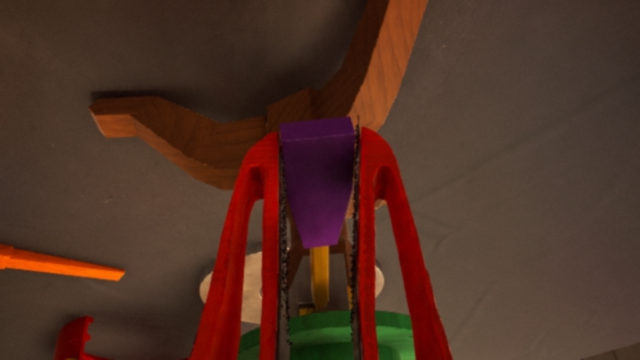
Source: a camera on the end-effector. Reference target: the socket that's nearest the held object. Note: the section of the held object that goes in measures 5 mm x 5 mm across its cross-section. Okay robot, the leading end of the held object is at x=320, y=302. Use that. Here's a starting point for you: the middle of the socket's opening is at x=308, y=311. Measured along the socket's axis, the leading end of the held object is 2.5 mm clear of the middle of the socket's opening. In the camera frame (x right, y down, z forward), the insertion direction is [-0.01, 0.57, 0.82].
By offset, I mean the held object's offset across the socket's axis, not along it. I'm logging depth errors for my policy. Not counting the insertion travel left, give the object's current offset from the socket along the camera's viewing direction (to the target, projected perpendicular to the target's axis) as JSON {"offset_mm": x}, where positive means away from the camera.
{"offset_mm": 2.0}
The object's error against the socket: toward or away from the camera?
Away
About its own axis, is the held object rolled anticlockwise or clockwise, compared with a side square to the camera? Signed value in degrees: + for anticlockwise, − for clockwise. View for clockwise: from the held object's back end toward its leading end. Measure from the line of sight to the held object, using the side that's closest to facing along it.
+7
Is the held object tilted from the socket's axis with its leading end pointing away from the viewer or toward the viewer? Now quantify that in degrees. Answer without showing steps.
8° toward
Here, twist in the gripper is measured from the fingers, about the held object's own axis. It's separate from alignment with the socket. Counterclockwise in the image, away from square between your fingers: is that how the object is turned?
Yes
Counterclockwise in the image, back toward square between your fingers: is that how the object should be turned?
No
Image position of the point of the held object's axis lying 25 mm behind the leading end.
x=319, y=257
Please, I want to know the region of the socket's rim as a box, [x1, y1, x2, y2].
[298, 302, 318, 321]
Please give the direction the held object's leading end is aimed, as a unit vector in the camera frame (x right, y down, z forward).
[0.01, 0.68, 0.74]
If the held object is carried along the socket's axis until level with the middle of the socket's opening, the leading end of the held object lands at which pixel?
x=320, y=305
